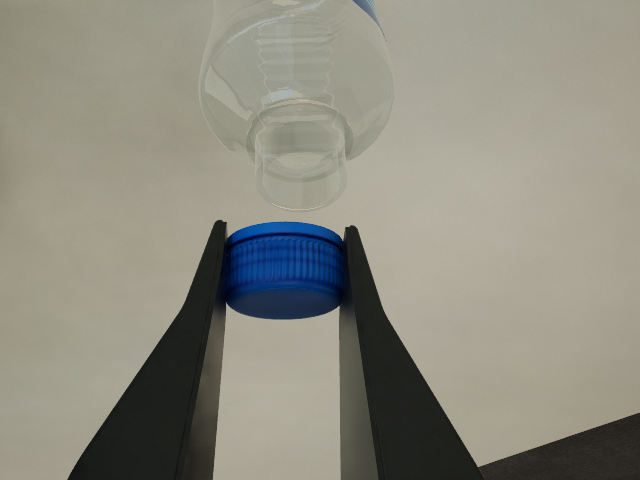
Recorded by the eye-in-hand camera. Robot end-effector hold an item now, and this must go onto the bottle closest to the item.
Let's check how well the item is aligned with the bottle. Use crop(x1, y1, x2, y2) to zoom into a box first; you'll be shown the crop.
crop(140, 70, 430, 360)
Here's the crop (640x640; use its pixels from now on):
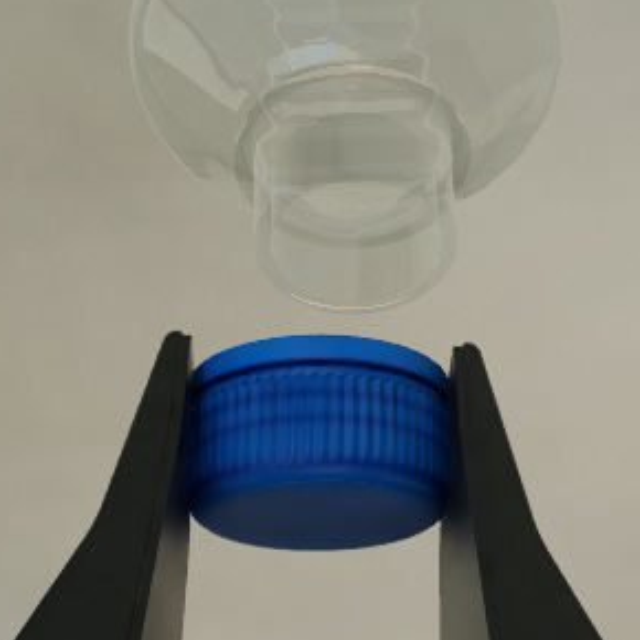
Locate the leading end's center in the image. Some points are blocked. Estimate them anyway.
[318, 388]
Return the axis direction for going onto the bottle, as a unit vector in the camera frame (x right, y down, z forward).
[-0.05, -0.76, 0.65]
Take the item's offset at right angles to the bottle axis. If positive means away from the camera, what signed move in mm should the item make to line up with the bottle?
-3.5 mm
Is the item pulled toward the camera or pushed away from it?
pushed
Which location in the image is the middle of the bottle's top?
[356, 246]
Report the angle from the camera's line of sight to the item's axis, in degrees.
68°
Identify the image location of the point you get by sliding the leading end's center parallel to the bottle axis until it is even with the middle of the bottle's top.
[316, 266]
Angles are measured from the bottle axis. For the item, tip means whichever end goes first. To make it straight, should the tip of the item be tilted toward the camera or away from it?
The tip should be tilted 17° away from the camera.
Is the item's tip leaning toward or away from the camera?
It's leaning toward the camera.
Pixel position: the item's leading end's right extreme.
[449, 386]
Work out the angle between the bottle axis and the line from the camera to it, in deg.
45°
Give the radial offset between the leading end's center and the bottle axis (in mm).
6.3 mm
